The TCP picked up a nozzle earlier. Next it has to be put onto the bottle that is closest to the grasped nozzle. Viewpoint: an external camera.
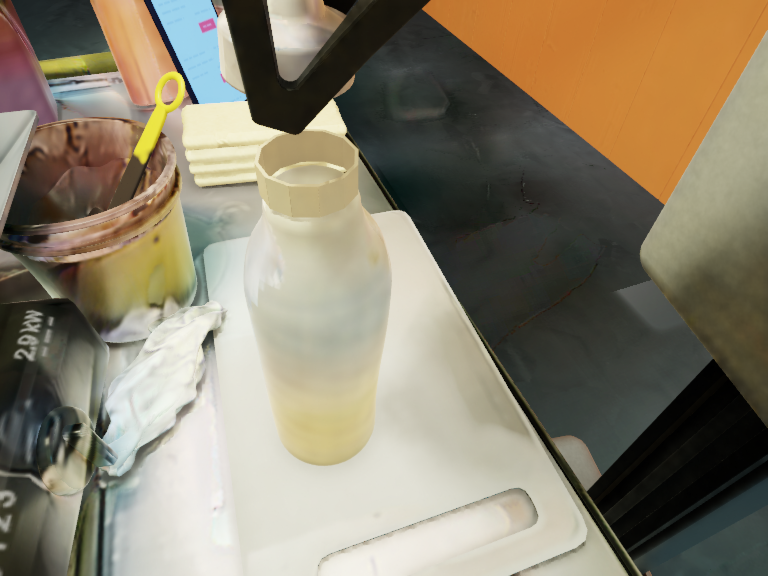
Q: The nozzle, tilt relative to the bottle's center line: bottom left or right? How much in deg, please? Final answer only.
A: left, 5°
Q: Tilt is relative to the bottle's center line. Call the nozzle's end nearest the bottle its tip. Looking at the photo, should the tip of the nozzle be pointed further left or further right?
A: It should be pointed further right.
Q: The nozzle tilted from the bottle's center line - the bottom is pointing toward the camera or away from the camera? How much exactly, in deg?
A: toward, 1°
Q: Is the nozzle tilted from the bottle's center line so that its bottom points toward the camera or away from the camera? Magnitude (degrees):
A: toward, 1°
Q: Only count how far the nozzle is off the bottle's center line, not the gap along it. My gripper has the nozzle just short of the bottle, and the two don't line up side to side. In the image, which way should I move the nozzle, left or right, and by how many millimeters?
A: Right, 3.9 mm
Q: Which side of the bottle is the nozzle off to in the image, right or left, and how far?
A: Left, 3.9 mm
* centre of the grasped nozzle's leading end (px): (288, 75)
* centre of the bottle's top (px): (307, 155)
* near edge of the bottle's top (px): (310, 187)
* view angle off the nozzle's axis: 66°
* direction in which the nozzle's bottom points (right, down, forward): [-0.13, 0.69, 0.71]
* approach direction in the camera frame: [-0.04, 0.67, 0.74]
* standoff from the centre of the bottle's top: 30.3 mm
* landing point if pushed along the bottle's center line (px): (296, 156)
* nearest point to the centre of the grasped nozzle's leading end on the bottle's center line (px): (300, 75)
